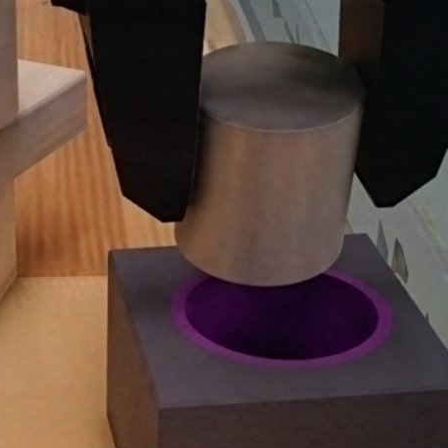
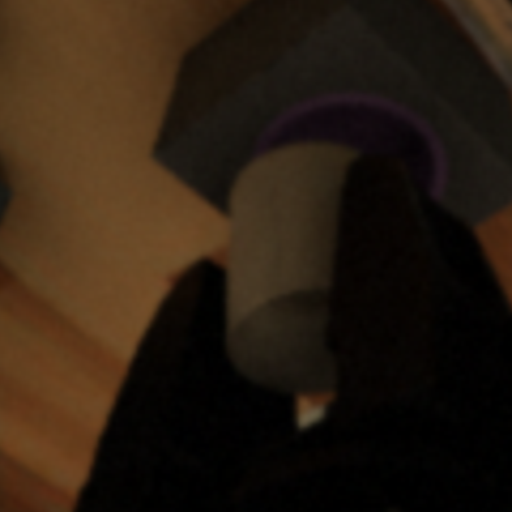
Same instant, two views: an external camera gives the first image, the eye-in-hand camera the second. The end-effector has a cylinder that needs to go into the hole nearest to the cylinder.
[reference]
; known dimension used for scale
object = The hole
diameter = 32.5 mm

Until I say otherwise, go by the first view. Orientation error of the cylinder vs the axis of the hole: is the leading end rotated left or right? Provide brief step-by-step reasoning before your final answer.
Leading end at (257, 237)
30 mm back along its center line: (274, 84)
If it were straight, that would be at (268, 71)
The difference has a component of 6.7 px right
At about 6.4 px/mm, that's 6.7 / 6.4 = 1.0 mm
Its rear end leans asin(1.0 / 30) = 2° that way, so its leading end points left
Answer: left

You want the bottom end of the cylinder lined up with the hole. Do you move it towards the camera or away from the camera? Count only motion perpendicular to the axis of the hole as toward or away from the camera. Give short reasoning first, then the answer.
The first view: leading end at (257, 237), hole at (280, 310)
The second view: leading end at (310, 198), hole at (349, 174)
Let g be the gap along the axis, d the offset away from the first view's camera, and s the offset to the right in the first view
s ≈ -4.7 mm
In the first view it looks 12.2 mm out along the axis: 0.87 g + 0.49 d + 0.01 s = 12.2
In the second view it looks 4.4 mm out along the axis: 0.62 g - 0.7 d - 0.35 s = 4.4
Solving: g = 10.9 mm, d = 5.7 mm
Answer: towards

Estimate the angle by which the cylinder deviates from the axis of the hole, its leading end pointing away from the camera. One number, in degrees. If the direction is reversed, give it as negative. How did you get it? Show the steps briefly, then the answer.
Leading end at (257, 237)
30 mm back along its center line: (274, 84)
If it were straight, that would be at (268, 71)
The difference has a component of 10.3 px towards the camera
At about 2.19 px/mm, that's 10.3 / 2.19 = 4.7 mm
Its rear end leans asin(4.7 / 30) = 9° that way, so its leading end points away from the camera
Answer: 9

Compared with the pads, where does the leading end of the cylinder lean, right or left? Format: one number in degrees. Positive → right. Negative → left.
0

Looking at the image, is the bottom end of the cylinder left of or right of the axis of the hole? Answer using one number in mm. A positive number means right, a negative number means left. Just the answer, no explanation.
-4.7

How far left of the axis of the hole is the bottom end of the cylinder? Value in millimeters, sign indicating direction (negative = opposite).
4.7
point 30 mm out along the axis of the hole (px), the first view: (292, 148)
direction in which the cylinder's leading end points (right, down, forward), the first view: [0.05, 0.78, 0.63]
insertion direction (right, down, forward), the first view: [0.05, 0.87, 0.50]
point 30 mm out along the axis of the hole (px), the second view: (346, 290)
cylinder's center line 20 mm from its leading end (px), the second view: (317, 290)
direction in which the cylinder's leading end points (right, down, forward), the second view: [-0.10, -0.64, 0.76]
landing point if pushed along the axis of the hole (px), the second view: (313, 160)
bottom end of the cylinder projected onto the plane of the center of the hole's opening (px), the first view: (253, 292)

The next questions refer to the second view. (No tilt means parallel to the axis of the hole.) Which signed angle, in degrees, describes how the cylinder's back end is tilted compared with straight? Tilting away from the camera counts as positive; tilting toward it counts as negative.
+7°

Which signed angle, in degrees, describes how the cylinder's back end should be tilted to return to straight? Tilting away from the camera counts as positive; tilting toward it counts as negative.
-7°
